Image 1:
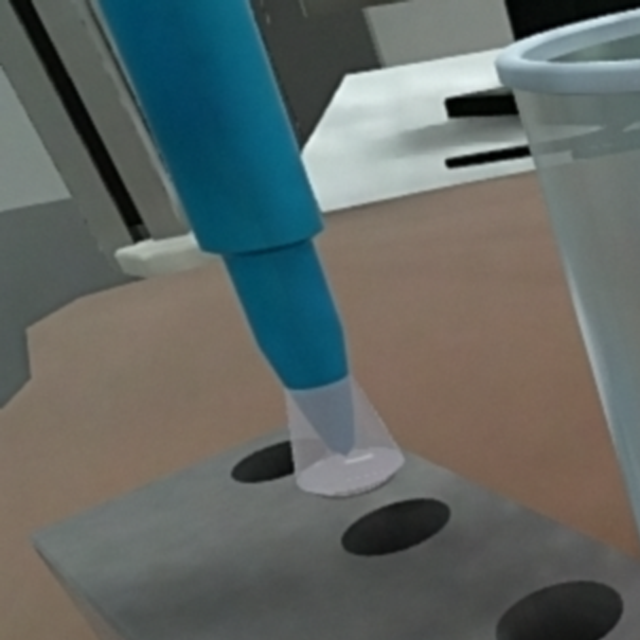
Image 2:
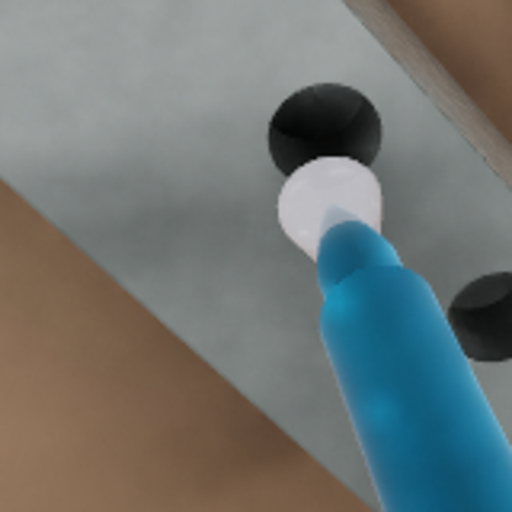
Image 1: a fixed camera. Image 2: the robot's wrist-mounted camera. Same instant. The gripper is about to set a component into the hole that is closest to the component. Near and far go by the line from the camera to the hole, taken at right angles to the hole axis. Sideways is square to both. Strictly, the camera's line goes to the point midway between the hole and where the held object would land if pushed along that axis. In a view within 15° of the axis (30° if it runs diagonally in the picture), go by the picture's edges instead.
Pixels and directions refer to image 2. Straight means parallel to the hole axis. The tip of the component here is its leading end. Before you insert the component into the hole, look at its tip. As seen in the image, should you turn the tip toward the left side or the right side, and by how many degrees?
The right side, 3 degrees
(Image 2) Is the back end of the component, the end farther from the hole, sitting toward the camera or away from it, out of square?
Toward the camera
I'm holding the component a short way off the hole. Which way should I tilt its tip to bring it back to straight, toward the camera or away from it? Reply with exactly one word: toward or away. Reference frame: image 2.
toward
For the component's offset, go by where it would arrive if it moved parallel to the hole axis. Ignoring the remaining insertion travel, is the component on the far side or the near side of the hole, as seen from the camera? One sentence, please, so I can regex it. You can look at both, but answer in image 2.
It is on the far side.
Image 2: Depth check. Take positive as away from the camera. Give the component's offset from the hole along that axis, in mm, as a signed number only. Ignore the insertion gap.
+4.2
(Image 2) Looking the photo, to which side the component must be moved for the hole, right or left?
Right
